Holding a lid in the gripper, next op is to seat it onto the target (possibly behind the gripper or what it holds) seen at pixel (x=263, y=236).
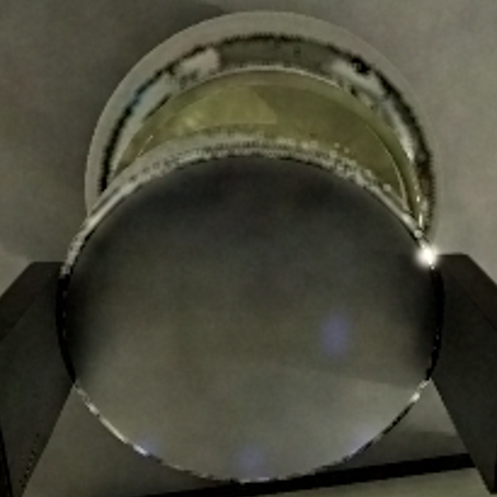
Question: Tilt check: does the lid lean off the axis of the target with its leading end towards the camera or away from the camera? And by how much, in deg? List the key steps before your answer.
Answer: Leading end at (250, 298)
10 mm back along its center line: (250, 326)
If it were straight, that would be at (249, 322)
The difference has a component of 4.5 px away from the camera
At about 5.48 px/mm, that's 4.5 / 5.48 = 0.8 mm
Its tail end leans asin(0.8 / 10) = 5° that way, so its leading end points towards the camera
Final answer: towards, 5°
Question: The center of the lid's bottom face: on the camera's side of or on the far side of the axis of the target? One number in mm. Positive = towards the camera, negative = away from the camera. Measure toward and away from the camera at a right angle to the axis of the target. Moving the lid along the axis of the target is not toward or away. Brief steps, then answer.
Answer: Leading end at (250, 298), target at (263, 236)
Gap along the axis ≈ 10.7 mm
Pushed straight on, it lands at (250, 276)
Its miss has a component of 39.8 px away from the camera
Scale that way ≈ 4.88 px/mm
Offset = 39.8 / 4.88 = 8.2 mm
Final answer: -8.2
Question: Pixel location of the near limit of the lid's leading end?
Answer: (252, 122)
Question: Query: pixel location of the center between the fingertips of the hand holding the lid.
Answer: (249, 301)
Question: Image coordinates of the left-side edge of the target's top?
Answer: (102, 234)
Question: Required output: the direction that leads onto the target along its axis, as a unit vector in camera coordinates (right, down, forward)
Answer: [0.02, -0.34, 0.94]
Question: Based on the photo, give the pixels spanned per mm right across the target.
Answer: 5.2
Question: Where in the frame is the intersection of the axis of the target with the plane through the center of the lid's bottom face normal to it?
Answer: (263, 255)
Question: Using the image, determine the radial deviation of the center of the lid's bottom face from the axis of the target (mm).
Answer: 8.5 mm
